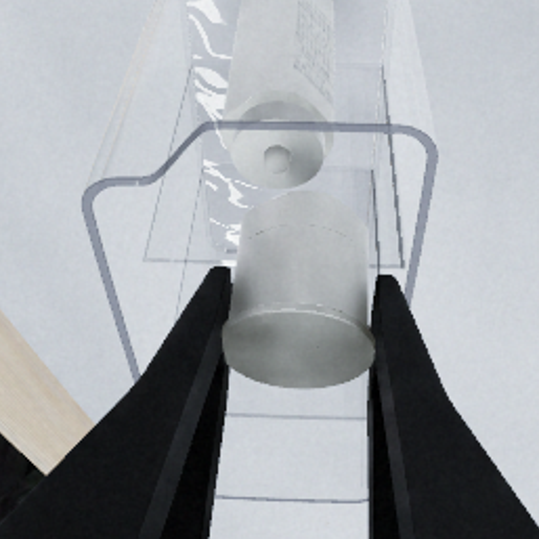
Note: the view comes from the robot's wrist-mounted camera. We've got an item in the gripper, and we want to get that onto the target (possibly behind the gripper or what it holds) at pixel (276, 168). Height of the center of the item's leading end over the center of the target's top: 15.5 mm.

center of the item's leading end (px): (304,233)
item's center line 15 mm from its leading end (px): (299,299)
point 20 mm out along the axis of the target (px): (270,240)
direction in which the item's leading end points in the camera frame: [0.07, -0.78, 0.63]
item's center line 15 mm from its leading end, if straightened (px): (301,295)
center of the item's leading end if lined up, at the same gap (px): (271,223)
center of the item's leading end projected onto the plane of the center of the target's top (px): (306,177)
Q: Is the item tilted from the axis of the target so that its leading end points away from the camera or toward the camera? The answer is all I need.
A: toward
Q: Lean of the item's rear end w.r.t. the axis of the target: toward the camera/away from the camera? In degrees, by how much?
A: 4.4 degrees away
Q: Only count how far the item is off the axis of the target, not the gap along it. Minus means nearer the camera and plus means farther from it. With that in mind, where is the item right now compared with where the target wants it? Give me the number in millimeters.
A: +2.2 mm
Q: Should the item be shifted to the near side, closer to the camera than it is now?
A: Yes
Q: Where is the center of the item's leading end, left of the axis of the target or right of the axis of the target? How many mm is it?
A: 6.2 mm right
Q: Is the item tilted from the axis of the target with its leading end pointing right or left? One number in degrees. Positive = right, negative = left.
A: 1.0
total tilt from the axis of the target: 4.5 degrees
